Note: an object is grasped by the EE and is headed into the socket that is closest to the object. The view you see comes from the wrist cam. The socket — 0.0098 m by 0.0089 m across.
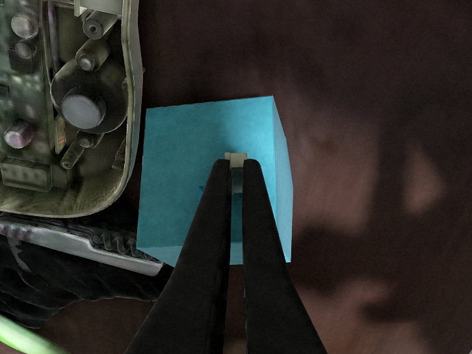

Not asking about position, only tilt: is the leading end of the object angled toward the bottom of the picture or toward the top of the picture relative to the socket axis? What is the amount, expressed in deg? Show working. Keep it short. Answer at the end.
Leading end at [237, 187]
10 mm back along its center line: [237, 173]
If it were straight, that would be at [229, 173]
The difference has a component of 0.7 px toward the top of the picture
At about 3.97 px/mm, that's 0.7 / 3.97 = 0.2 mm
Its rear end leans asin(0.2 / 10) = 1° that way, so its leading end points toward the bottom of the picture
So: 1° down

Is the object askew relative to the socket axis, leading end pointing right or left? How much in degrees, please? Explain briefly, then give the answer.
Leading end at [237, 187]
10 mm back along its center line: [237, 173]
If it were straight, that would be at [229, 173]
The difference has a component of 7.9 px right
At about 4.14 px/mm, that's 7.9 / 4.14 = 1.9 mm
Its rear end leans asin(1.9 / 10) = 11° that way, so its leading end points left
So: 11° left

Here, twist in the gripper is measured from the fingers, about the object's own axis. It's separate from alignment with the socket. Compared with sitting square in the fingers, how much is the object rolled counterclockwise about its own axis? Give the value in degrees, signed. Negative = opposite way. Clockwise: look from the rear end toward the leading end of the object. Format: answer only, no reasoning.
4

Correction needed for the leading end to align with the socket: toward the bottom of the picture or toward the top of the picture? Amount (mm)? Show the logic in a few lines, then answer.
Leading end at [237, 187], socket at [214, 199]
Gap along the axis ≈ 13.5 mm
Pushed straight in, it lands at [247, 202]
Its miss has a component of 4.5 px toward the bottom of the picture
Scale that way ≈ 3.39 px/mm
Offset = 4.5 / 3.39 = 1.3 mm
So: 1.3 mm up

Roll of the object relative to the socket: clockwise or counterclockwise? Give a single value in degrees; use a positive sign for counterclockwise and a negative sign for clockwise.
3

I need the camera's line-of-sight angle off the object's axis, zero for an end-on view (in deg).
20

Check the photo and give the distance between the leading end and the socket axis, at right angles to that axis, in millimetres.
9.7
